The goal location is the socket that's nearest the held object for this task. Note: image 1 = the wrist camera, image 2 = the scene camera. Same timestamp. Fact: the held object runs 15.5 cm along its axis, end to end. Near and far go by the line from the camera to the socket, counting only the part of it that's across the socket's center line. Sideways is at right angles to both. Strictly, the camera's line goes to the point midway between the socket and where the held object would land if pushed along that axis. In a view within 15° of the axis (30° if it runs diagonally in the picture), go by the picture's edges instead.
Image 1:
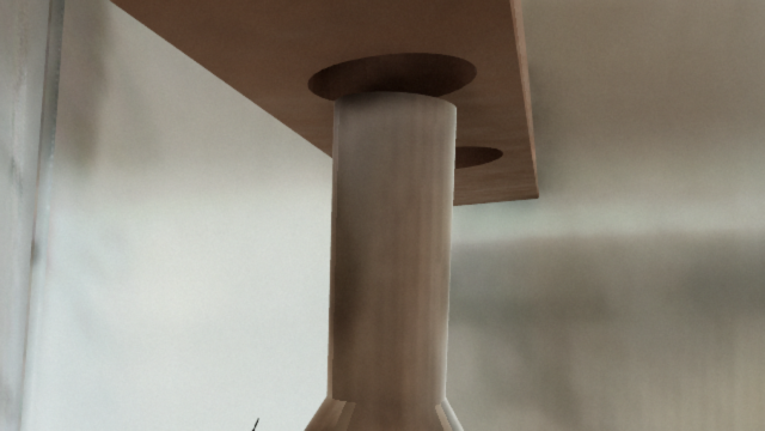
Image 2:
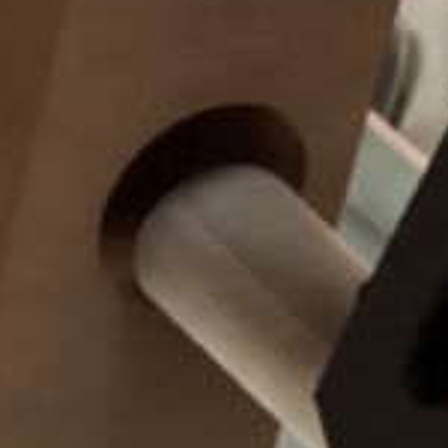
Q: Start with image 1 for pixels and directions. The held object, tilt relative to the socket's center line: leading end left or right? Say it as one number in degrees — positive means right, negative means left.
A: 7
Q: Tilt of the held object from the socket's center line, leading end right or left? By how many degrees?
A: 7° right
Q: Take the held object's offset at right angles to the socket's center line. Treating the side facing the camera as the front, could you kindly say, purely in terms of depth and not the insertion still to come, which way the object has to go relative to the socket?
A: Toward the front
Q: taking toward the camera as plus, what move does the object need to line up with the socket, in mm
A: +2 mm
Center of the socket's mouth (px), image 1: [392, 80]
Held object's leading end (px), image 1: [395, 104]
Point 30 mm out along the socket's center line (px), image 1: [406, 304]
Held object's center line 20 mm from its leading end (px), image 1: [385, 249]
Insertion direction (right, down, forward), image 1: [-0.06, -0.99, 0.14]
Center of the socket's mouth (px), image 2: [203, 204]
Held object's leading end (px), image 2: [214, 235]
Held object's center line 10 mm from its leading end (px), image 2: [262, 289]
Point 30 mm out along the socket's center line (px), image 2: [383, 370]
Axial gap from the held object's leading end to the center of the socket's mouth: 3 mm
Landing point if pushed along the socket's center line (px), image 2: [197, 220]
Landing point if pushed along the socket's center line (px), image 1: [394, 84]
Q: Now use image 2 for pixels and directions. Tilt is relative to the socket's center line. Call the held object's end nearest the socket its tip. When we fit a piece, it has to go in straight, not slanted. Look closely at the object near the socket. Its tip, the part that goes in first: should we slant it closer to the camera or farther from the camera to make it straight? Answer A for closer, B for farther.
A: A
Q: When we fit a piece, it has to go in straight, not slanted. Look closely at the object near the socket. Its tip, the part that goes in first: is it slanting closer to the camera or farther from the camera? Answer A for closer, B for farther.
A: B
